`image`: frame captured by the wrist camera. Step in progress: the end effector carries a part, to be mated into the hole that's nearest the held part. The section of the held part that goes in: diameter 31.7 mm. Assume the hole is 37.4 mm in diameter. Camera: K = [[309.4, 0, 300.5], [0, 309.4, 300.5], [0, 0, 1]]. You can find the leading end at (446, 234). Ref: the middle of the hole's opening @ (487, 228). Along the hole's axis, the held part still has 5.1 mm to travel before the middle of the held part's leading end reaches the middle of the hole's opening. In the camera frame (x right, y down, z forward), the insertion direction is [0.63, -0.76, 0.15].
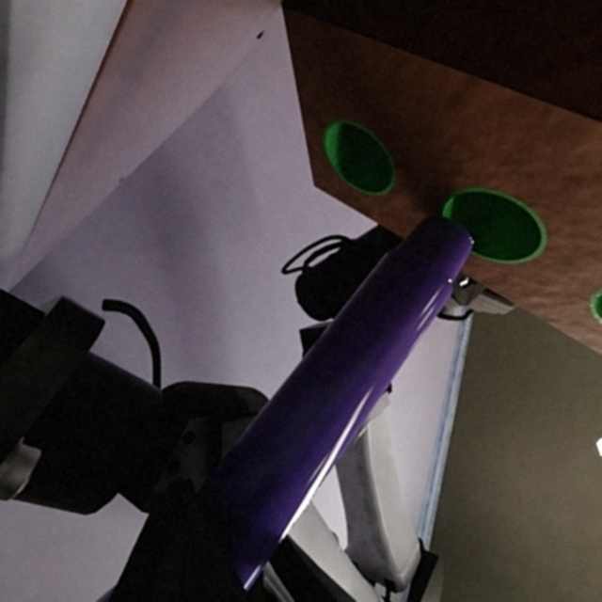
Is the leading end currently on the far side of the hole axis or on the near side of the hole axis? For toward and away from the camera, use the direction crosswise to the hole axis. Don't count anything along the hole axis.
Far side

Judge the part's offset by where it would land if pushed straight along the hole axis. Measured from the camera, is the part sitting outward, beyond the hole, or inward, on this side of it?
Outward

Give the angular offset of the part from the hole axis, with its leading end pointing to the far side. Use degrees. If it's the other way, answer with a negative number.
0.8

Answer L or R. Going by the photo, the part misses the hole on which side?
L

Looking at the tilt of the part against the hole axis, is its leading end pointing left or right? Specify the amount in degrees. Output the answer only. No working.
Left, 1.1 degrees

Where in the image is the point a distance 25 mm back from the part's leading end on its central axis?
(414, 278)

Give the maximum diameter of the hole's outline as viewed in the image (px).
103 px

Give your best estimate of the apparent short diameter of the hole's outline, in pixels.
62 px

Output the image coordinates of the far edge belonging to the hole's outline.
(469, 249)

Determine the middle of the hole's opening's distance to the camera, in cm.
14.7 cm

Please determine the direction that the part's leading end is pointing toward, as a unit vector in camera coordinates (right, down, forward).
[0.62, -0.77, 0.16]

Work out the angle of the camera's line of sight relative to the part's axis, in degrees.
56.6 degrees

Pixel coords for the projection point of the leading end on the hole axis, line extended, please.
(480, 238)

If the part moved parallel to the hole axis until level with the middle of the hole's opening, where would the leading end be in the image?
(452, 226)
